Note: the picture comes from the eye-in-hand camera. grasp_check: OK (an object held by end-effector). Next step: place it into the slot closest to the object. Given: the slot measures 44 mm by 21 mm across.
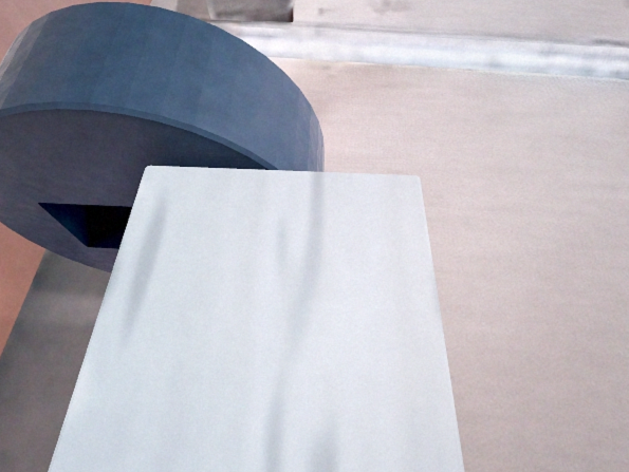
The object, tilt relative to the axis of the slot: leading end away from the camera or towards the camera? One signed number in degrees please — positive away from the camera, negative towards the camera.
5

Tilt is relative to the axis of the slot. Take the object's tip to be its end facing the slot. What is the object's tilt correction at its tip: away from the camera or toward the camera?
The tip needs 5° toward the camera.

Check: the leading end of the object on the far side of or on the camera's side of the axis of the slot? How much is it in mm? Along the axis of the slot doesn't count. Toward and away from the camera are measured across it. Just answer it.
camera's side, 25.8 mm

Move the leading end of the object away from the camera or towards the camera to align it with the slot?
away

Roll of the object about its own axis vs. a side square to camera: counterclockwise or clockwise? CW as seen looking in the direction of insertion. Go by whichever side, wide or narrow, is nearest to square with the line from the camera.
counterclockwise

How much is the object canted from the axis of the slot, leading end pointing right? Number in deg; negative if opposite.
1

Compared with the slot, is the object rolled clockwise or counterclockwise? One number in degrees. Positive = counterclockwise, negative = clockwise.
-1

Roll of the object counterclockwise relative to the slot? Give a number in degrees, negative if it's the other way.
-1

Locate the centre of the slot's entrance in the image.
[158, 231]

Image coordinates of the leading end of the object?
[282, 207]

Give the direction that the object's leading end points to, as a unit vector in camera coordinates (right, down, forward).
[0.05, -0.86, 0.50]

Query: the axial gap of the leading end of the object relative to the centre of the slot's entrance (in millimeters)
3.5 mm

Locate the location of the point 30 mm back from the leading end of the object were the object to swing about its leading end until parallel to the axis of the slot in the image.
[267, 384]

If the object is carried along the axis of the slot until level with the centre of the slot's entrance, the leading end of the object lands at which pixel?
[284, 191]

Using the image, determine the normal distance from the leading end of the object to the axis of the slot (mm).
34.7 mm
